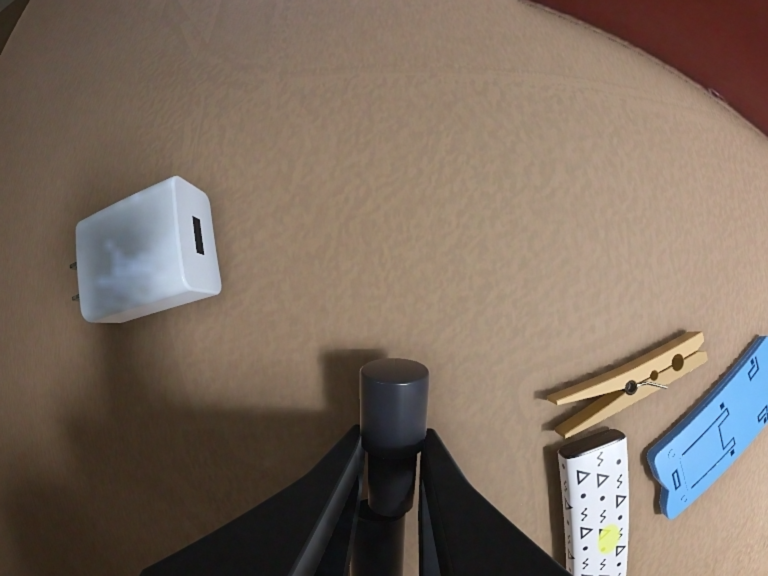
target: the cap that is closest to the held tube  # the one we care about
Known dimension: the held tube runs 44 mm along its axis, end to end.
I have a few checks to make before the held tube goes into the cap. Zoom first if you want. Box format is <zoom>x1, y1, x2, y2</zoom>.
<zoom>270, 316, 530, 576</zoom>
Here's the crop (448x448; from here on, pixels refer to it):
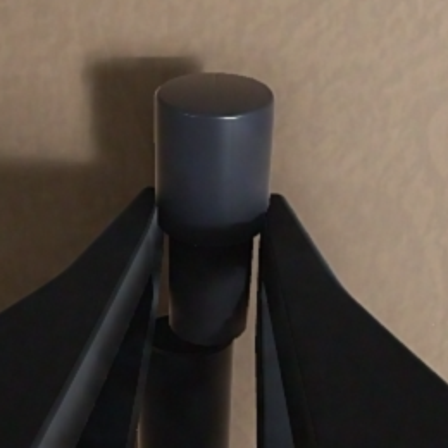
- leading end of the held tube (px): (208, 319)
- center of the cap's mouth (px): (185, 332)
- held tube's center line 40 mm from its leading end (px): (214, 114)
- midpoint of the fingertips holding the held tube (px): (212, 217)
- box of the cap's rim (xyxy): [141, 313, 228, 353]
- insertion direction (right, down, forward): [-0.01, 1.00, -0.08]
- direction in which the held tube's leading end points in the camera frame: [-0.02, 0.99, 0.15]
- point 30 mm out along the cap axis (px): (187, 177)
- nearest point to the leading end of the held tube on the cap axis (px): (185, 312)
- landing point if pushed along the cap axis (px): (207, 340)
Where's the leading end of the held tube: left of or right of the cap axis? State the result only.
right
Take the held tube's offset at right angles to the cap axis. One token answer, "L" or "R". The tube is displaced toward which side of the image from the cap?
R
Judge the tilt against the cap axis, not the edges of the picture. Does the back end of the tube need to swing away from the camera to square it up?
Yes
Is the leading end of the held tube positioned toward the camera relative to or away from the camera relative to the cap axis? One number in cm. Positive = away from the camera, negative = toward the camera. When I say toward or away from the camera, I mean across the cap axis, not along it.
-0.29
